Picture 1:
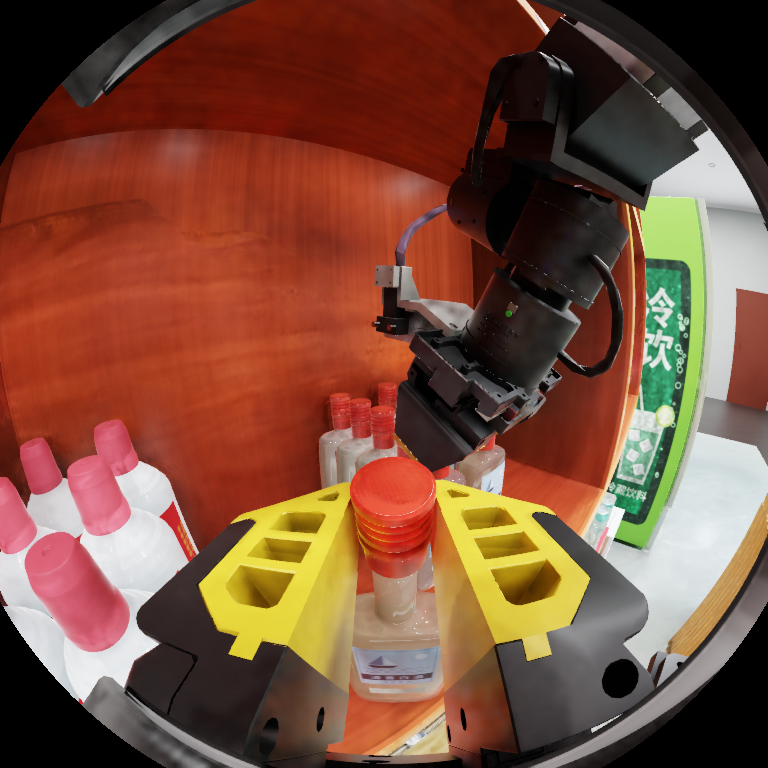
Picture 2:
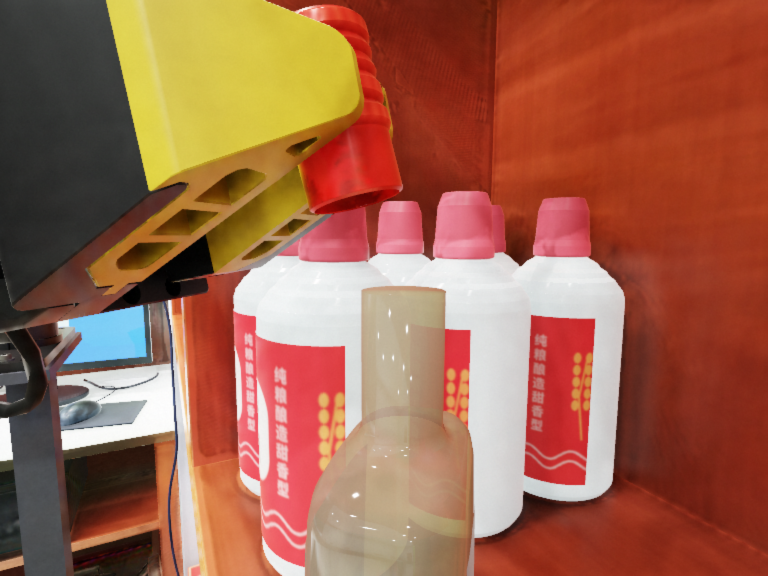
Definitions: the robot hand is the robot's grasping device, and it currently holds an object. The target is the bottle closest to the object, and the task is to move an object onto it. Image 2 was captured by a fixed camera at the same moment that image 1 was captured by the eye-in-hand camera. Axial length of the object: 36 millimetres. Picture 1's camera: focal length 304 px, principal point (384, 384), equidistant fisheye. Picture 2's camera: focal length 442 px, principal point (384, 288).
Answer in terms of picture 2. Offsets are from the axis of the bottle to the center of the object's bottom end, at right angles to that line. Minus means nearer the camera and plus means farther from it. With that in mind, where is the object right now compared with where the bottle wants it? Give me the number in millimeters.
+2.0 mm
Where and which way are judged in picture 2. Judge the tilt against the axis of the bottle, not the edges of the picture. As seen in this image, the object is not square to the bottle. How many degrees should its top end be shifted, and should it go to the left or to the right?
14 degrees, to the right
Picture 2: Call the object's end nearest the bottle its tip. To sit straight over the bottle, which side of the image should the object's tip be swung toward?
Left
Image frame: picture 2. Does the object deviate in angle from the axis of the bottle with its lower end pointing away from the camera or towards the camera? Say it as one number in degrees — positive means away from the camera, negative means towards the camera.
-4
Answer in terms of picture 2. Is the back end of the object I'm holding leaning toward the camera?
No.
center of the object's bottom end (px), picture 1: (395, 552)
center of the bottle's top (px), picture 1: (394, 566)
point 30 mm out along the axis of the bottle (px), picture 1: (393, 510)
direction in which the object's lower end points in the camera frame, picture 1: [0.05, 0.87, 0.48]
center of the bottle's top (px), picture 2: (403, 290)
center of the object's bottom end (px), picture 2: (357, 202)
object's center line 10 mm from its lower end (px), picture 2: (345, 157)
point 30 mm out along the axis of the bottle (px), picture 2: (404, 148)
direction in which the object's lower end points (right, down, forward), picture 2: [0.25, 0.97, 0.05]
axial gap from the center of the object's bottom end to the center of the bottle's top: 19.0 mm
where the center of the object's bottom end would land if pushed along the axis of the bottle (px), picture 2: (357, 289)
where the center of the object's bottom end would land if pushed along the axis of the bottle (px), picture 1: (396, 585)
